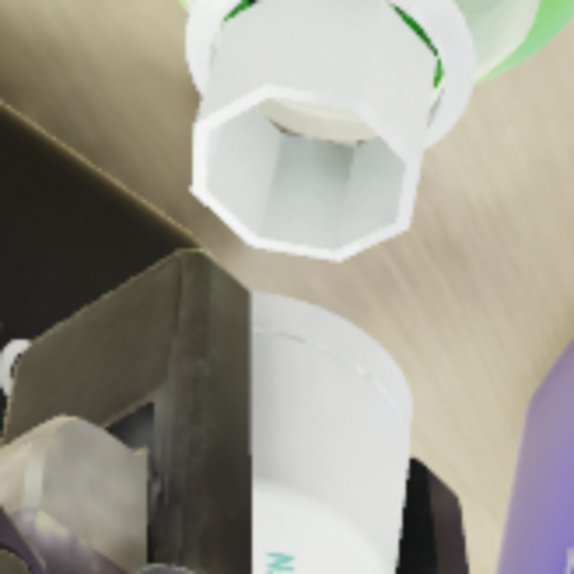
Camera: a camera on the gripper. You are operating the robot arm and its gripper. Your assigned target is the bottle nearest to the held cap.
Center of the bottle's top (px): (303, 177)
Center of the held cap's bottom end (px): (255, 395)
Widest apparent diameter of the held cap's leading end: 316 px
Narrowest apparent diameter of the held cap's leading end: 196 px
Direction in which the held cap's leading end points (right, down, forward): [0.10, -0.72, 0.69]
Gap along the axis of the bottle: 24.9 mm
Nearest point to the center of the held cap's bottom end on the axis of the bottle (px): (262, 361)
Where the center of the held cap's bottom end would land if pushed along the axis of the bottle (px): (296, 211)

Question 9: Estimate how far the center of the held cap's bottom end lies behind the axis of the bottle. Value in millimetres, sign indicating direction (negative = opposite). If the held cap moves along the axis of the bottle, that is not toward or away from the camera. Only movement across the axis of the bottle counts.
5.2

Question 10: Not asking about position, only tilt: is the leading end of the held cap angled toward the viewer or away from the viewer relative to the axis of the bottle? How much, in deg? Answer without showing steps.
1° away
